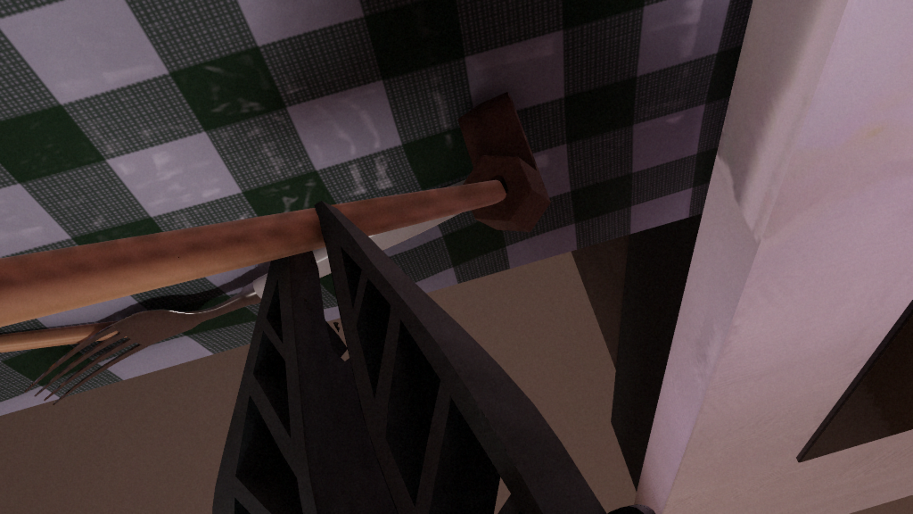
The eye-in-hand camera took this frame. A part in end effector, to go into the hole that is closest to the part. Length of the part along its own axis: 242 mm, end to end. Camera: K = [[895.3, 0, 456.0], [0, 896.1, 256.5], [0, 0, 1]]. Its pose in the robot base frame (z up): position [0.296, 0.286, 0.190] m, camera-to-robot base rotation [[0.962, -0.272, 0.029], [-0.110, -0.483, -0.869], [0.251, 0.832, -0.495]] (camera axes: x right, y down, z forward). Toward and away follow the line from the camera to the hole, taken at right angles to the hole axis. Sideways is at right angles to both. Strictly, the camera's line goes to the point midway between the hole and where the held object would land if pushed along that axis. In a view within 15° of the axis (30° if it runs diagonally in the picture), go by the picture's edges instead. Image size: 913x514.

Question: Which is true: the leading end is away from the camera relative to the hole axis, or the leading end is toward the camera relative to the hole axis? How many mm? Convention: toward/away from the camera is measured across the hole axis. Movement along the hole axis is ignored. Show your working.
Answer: Leading end at (495, 192), hole at (495, 187)
Gap along the axis ≈ 11.2 mm
Pushed straight in, it lands at (507, 199)
Its miss has a component of 16.6 px toward the camera
Scale that way ≈ 3.13 px/mm
Offset = 16.6 / 3.13 = 5.3 mm
Answer: toward, 5.3 mm

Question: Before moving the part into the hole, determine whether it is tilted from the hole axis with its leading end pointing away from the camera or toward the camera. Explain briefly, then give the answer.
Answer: Leading end at (495, 192)
50 mm back along its center line: (444, 202)
If it were straight, that would be at (423, 148)
The difference has a component of 42.0 px toward the camera
At about 3.88 px/mm, that's 42.0 / 3.88 = 10.8 mm
Its rear end leans asin(10.8 / 50) = 12° that way, so its leading end points away from the camera
Answer: away

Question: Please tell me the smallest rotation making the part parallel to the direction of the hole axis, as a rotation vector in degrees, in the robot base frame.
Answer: [-15, -5, -1]

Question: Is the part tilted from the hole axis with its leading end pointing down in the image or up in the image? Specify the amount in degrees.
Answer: up, 9 degrees

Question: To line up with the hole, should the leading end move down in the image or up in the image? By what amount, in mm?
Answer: up, 1.2 mm

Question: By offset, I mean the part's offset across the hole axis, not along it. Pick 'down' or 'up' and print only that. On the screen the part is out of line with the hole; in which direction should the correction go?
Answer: up

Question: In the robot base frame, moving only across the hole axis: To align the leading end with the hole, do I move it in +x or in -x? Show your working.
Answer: Move down in the image ≈ -1.2 mm, along [-0.73, -0.43, 0.54]
Move away from the camera ≈ 5.3 mm, along [-0.59, -0.01, -0.81]
x: -1.2 × -0.73 + 5.3 × -0.59 = -2.3 mm
Answer: -x

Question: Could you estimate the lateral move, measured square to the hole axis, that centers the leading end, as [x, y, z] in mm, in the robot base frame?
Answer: [-2.3, 0.5, -4.9]

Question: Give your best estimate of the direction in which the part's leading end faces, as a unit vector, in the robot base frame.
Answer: [0.33, -0.80, -0.50]
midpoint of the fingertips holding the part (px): (309, 216)
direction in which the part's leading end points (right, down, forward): [0.28, -0.12, 0.95]
